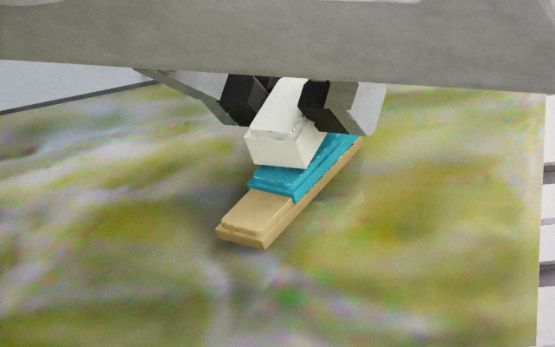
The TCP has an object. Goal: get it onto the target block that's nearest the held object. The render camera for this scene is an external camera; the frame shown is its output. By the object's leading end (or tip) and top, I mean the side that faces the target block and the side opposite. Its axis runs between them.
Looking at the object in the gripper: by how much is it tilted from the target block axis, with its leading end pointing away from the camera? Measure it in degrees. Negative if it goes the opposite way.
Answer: 4.4
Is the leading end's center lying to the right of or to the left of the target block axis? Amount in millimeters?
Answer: 0.1 mm left
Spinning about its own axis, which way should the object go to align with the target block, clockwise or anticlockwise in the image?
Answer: It should go clockwise.
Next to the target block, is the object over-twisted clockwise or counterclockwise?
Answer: counterclockwise
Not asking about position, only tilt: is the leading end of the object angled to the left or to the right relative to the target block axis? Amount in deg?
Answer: 3.2° right
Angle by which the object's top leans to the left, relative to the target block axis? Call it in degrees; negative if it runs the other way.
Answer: 3.2
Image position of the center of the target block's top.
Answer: (301,148)
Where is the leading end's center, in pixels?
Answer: (298,136)
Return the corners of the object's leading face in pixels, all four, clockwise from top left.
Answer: (290,105), (341,109), (306,169), (253,164)
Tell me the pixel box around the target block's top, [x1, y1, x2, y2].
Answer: [249, 112, 352, 185]
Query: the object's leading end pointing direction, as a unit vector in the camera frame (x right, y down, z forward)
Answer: [0.28, 0.73, 0.62]
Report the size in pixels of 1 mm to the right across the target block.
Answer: 3.7
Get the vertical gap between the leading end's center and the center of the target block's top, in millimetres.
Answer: 3.8
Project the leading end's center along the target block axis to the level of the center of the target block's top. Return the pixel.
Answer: (301,148)
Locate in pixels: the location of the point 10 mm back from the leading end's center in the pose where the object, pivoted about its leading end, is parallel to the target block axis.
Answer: (289,106)
